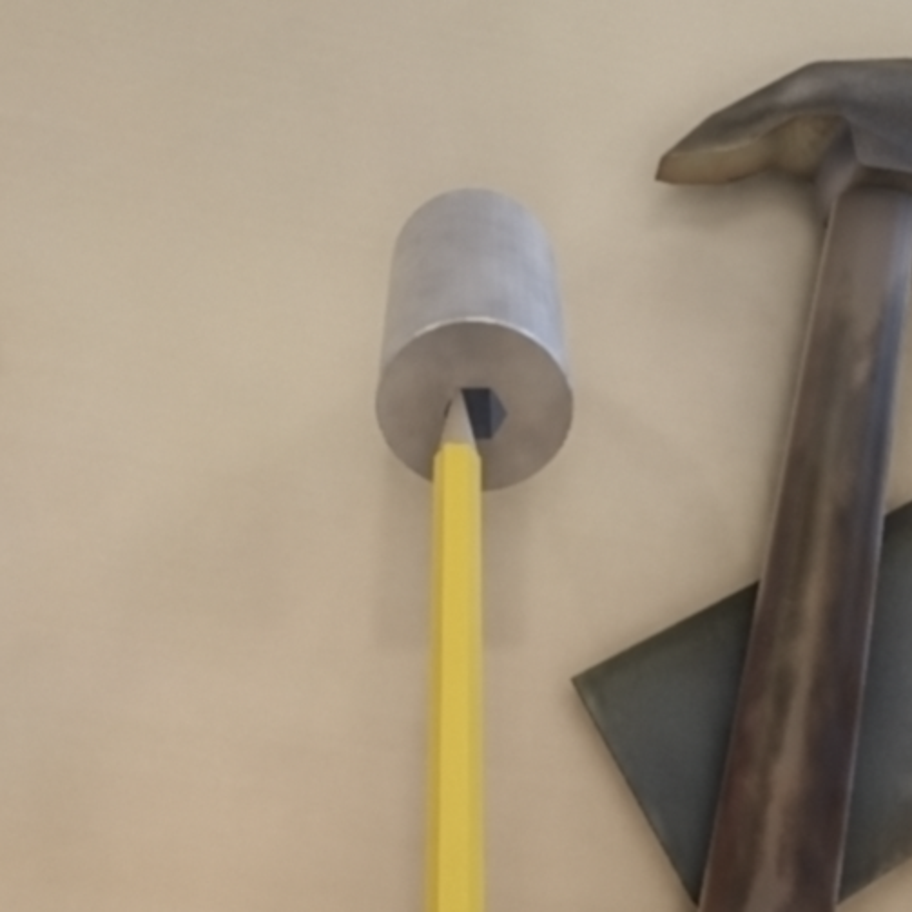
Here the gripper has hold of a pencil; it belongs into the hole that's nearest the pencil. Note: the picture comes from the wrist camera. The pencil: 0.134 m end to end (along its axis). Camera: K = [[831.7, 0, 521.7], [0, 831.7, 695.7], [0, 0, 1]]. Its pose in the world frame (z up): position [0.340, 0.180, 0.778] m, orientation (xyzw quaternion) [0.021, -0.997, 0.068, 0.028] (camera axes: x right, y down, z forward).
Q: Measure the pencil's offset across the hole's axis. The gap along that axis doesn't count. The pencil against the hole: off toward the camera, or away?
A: toward the camera
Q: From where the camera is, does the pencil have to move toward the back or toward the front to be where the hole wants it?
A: back
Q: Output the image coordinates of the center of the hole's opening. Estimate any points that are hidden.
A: [475, 414]
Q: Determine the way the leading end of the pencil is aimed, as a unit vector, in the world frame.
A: [0.05, -0.96, -0.29]
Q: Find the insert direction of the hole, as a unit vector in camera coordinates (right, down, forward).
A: [-0.04, -0.80, 0.60]
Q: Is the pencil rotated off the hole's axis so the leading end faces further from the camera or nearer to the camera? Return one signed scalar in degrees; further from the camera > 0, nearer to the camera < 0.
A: -13
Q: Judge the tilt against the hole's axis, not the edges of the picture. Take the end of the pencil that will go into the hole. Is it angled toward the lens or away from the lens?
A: Toward the lens
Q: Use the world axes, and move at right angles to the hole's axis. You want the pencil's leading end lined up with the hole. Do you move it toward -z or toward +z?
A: -z
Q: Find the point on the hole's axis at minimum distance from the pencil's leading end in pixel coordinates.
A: [475, 421]
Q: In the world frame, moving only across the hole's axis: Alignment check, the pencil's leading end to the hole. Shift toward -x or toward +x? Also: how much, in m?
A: -x, 0.003 m
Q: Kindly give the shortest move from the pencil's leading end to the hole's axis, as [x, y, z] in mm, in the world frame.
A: [-3.4, 3.3, -6.1]
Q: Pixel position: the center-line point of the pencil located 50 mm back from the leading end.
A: [456, 629]
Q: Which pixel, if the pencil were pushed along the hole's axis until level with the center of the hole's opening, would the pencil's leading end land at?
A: [457, 380]
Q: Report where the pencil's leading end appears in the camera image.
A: [457, 387]
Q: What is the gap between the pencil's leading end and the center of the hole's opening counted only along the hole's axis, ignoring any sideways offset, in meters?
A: 0.002 m
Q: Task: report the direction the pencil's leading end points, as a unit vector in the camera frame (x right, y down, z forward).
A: [-0.03, -0.91, 0.41]
